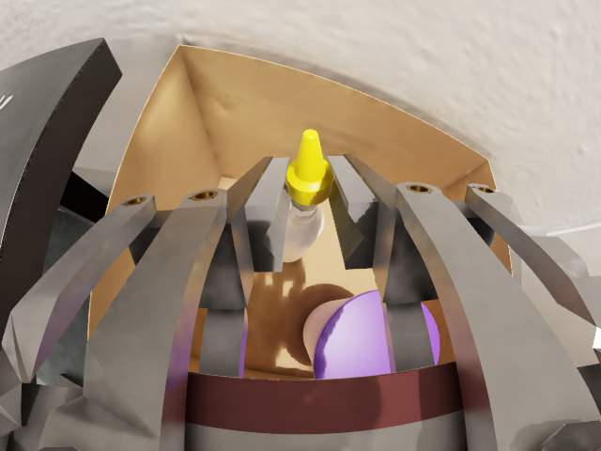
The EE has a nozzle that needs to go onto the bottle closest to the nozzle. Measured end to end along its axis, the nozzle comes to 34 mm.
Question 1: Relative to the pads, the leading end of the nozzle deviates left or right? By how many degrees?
left, 1°

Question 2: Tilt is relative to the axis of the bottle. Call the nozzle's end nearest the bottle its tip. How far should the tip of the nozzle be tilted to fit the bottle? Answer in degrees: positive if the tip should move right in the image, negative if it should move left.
-11°

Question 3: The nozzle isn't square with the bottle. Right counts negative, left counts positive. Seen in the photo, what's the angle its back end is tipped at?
11°

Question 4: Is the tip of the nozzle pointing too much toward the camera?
Yes

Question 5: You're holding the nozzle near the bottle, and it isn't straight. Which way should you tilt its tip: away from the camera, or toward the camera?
away
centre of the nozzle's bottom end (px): [309, 187]
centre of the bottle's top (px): [304, 197]
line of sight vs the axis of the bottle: 23°
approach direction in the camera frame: [-0.12, 0.26, 0.96]
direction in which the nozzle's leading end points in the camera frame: [0.02, 0.45, 0.89]
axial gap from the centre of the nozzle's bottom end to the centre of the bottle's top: 14 mm
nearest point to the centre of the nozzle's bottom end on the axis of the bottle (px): [308, 186]
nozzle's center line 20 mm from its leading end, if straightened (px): [317, 167]
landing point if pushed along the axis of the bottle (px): [305, 198]
